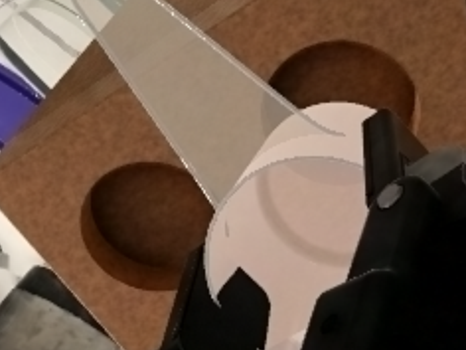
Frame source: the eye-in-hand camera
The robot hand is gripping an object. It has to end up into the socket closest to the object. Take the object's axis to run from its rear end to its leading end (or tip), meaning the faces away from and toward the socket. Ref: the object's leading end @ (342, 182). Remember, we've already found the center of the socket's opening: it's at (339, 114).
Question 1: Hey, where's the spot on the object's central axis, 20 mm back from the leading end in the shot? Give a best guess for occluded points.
(333, 213)
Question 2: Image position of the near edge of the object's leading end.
(339, 101)
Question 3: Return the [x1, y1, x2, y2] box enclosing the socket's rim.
[261, 40, 419, 185]
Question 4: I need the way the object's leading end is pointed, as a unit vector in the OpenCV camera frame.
[0.18, -0.19, 0.97]
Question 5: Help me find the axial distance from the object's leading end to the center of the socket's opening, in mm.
36
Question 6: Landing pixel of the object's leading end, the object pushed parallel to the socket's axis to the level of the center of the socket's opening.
(339, 121)
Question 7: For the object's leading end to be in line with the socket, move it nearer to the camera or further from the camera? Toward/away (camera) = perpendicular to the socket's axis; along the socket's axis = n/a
Nearer
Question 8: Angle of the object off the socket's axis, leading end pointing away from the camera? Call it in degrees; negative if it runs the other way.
8.2
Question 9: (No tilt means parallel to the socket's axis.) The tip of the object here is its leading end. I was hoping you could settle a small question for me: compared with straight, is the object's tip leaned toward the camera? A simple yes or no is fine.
No
